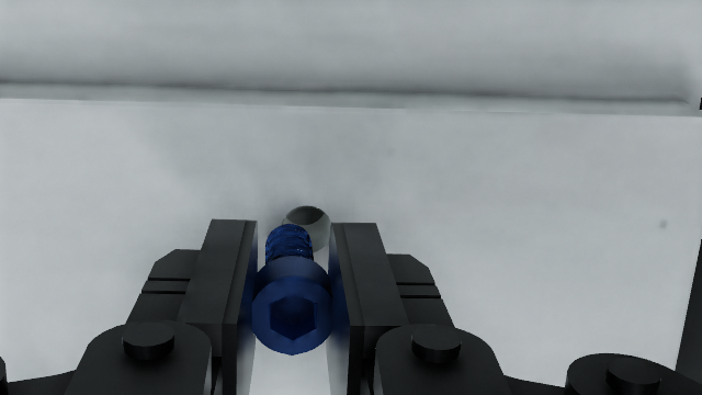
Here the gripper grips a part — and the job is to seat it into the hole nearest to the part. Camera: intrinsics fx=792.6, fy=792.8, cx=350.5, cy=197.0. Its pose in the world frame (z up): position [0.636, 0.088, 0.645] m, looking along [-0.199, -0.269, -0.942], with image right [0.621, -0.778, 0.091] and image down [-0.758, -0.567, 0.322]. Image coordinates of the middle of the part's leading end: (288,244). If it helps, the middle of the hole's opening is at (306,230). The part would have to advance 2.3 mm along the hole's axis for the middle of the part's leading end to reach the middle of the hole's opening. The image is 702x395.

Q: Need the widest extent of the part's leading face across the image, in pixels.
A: 47
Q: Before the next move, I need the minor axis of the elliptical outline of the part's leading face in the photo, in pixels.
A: 42
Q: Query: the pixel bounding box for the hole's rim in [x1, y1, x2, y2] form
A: [282, 206, 331, 253]
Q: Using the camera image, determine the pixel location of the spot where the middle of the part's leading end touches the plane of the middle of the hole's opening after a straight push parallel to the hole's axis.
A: (288,239)
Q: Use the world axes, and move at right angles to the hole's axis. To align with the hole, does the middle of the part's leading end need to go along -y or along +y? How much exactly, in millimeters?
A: 1.6 mm -y
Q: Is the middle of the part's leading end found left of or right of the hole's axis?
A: Left
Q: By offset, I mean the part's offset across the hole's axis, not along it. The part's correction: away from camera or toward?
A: Toward the camera.
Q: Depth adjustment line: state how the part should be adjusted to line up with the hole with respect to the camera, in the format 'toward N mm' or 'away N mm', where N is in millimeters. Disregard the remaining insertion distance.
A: toward 1.5 mm
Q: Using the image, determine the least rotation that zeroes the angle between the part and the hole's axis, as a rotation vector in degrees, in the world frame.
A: [0, -1, 0]
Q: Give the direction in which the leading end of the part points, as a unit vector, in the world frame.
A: [-0.01, 0.00, -1.00]
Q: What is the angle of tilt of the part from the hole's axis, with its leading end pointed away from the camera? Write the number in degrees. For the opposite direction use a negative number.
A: 0
